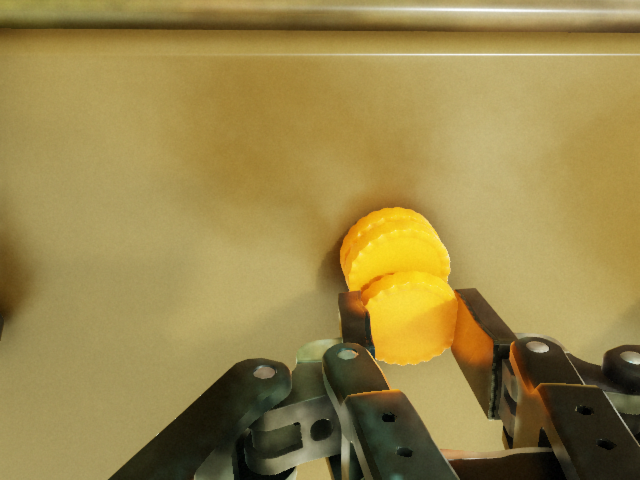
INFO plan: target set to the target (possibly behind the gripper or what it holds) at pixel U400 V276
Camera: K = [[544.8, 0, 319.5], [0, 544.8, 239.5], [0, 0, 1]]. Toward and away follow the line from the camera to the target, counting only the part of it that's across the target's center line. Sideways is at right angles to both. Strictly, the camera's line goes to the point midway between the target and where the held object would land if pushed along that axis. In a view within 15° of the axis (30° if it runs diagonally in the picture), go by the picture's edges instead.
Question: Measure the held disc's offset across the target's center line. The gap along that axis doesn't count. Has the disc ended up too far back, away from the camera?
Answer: Yes
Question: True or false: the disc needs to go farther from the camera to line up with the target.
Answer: False
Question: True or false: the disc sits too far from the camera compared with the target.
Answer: True
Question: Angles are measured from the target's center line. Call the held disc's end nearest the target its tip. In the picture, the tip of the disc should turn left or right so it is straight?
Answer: left
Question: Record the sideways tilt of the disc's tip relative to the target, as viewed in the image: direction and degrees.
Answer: Right, 7°
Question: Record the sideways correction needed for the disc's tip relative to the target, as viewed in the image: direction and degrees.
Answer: Left, 7°
